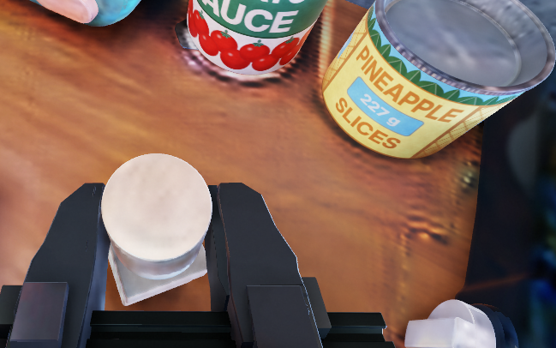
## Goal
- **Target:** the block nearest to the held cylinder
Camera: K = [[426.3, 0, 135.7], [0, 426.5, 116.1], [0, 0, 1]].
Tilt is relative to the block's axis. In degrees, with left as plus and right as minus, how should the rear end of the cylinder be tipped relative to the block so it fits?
-3.8°
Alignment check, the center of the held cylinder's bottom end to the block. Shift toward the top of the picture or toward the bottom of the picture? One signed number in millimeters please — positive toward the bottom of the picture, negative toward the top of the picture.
0.3
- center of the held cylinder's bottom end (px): (156, 231)
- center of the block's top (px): (155, 241)
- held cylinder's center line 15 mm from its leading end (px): (156, 218)
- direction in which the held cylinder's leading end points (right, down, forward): [0.04, 0.50, 0.87]
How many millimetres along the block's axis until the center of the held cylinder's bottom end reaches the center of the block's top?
Unclear when looking along the axis: about 1 to 17 mm. A side view would help.
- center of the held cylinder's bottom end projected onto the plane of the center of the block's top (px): (154, 240)
